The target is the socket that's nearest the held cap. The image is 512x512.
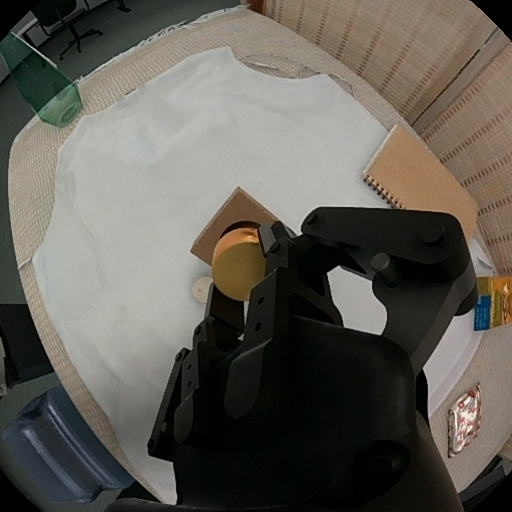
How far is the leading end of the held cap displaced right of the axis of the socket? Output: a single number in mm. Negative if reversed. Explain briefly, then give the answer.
Leading end at [246, 258], socket at [245, 246]
Gap along the axis ≈ 35.0 mm
Pushed straight in, it lands at [243, 237]
Its miss has a component of 0.9 px left
Scale that way ≈ 1.31 px/mm
Offset = 0.9 / 1.31 = 0.7 mm
So: -0.7

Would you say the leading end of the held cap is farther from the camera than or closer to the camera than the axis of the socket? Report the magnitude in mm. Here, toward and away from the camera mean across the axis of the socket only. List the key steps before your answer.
Leading end at [246, 258], socket at [245, 246]
Gap along the axis ≈ 35.0 mm
Pushed straight in, it lands at [243, 237]
Its miss has a component of 8.8 px closer to the camera
Scale that way ≈ 1.2 px/mm
Offset = 8.8 / 1.2 = 7.3 mm
So: Closer, 7.3 mm
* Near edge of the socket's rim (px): [242, 220]
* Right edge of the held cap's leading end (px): [278, 254]
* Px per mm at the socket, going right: 1.3
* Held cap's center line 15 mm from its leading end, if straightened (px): [247, 270]
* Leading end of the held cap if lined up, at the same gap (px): [248, 268]
